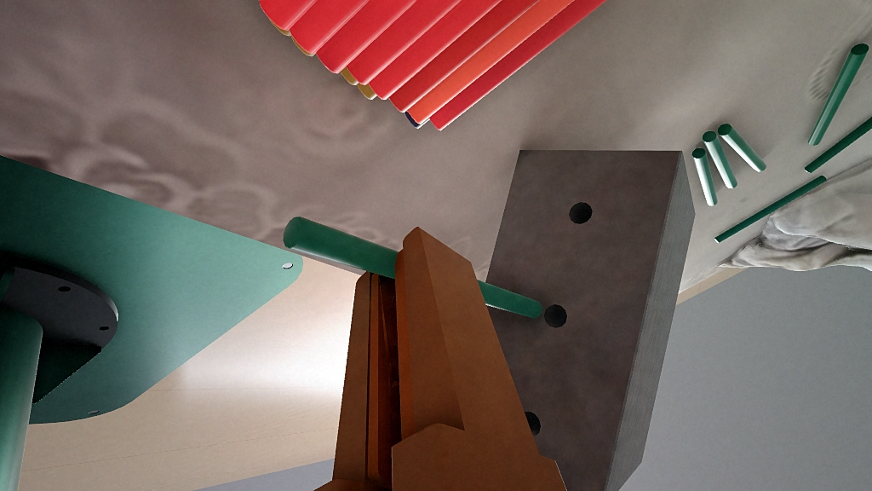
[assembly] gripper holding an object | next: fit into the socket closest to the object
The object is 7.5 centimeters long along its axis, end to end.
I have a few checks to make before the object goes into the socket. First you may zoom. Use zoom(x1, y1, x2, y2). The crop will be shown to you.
zoom(460, 240, 600, 380)
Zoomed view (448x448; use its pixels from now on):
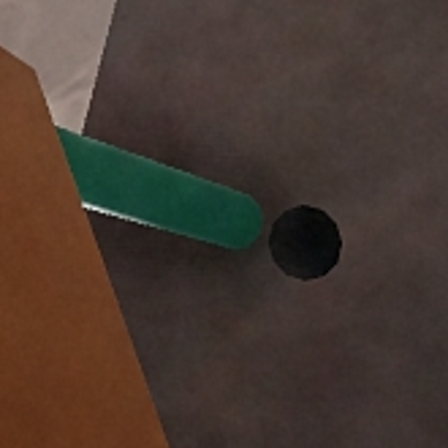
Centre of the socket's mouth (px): (304, 242)
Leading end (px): (238, 221)
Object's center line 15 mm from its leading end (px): (150, 193)
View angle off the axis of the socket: 19°
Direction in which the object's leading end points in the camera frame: [0.65, 0.27, 0.71]
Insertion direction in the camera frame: [0.58, 0.23, 0.78]
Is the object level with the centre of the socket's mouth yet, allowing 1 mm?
Yes
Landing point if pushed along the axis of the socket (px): (240, 222)
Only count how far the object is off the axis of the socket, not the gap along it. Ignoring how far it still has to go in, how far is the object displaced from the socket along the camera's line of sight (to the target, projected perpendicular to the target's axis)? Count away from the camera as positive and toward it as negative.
+5.9 mm
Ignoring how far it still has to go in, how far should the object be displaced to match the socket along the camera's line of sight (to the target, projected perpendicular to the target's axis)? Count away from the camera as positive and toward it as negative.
-5.9 mm
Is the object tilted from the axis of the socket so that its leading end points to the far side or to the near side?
Near side
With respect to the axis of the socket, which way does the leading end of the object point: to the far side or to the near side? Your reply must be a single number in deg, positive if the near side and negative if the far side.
5
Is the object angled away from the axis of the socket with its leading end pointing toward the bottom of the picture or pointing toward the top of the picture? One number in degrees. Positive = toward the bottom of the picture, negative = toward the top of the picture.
2
